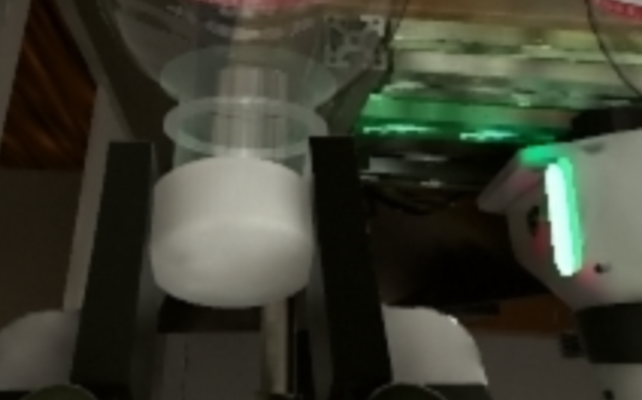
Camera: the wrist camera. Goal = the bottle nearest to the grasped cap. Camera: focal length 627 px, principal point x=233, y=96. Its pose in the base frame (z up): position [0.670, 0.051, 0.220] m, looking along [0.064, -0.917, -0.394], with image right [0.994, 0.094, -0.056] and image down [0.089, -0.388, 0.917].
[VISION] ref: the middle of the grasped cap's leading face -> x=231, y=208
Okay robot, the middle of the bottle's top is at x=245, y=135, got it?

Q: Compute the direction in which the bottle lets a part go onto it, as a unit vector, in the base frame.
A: [0.00, 0.00, -1.00]

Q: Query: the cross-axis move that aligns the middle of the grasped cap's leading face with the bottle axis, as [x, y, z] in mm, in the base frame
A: [1.6, 0.1, 0.0]

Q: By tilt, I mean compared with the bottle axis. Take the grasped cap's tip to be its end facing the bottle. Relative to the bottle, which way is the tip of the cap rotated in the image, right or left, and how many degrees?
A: Left, 3 degrees

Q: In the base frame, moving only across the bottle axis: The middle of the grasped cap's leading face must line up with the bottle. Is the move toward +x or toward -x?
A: +x

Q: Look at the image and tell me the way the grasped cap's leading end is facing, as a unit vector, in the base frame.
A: [-0.02, -0.36, -0.93]

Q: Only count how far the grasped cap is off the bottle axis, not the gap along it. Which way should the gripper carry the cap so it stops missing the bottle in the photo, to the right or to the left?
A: It should carry it to the right.

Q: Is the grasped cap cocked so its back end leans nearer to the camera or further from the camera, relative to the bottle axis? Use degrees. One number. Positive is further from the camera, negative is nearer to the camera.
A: -21

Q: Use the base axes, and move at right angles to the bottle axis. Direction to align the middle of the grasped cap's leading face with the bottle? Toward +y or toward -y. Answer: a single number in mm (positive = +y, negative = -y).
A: 0
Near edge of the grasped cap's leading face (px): x=232, y=156
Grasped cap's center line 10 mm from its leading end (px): x=232, y=263
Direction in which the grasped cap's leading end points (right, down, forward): [0.00, -0.72, 0.70]
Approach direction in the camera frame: [0.06, -0.92, 0.39]
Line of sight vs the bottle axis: 70°
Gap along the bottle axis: 13 mm
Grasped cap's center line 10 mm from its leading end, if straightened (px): x=228, y=270
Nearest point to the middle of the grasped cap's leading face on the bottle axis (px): x=241, y=209
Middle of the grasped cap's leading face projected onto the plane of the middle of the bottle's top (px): x=236, y=134
